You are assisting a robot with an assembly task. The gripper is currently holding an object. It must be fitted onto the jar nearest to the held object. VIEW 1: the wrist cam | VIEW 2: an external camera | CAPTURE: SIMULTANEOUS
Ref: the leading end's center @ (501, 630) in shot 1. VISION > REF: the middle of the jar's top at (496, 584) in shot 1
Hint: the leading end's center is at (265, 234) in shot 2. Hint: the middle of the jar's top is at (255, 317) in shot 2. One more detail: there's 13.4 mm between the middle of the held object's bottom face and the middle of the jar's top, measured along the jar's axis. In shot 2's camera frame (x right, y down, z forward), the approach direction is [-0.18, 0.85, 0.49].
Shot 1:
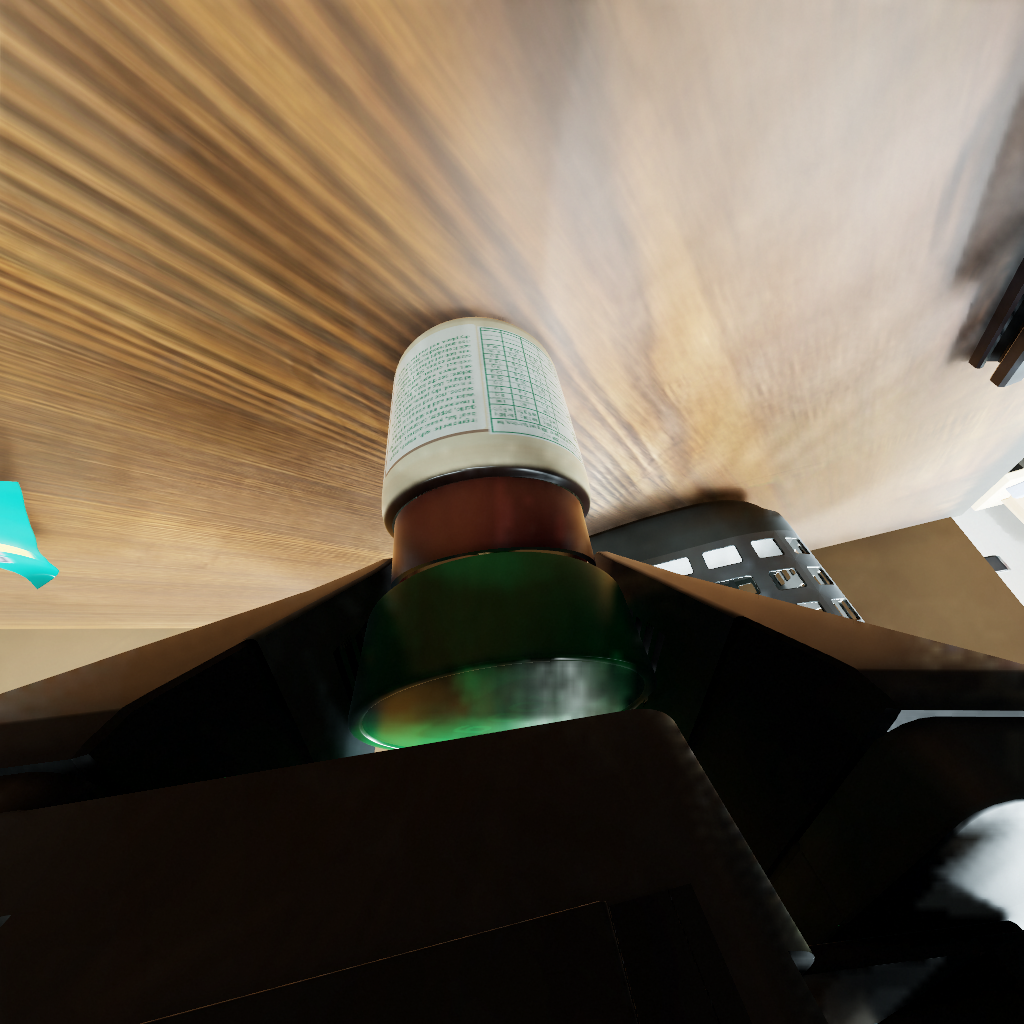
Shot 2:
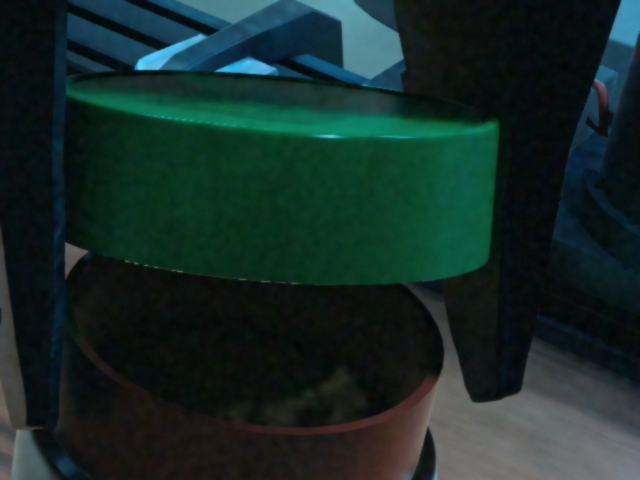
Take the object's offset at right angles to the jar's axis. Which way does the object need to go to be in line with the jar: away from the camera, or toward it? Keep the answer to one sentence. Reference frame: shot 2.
It needs to go toward the camera.
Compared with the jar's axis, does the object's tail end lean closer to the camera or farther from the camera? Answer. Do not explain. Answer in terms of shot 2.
Farther
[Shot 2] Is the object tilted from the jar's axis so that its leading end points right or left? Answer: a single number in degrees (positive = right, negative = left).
7
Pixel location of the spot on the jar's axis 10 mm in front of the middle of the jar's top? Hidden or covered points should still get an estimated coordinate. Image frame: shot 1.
(500, 619)
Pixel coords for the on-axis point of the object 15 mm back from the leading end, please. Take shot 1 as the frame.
(506, 691)
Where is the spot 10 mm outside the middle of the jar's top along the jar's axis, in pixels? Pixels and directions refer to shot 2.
(266, 262)
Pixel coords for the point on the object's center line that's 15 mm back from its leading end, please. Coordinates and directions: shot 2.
(273, 135)
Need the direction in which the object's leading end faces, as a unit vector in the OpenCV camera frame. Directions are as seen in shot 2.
[-0.09, 0.98, 0.19]
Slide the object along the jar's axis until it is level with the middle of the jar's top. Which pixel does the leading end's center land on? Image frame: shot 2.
(250, 309)
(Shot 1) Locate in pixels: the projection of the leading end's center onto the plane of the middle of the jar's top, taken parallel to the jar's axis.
(496, 582)
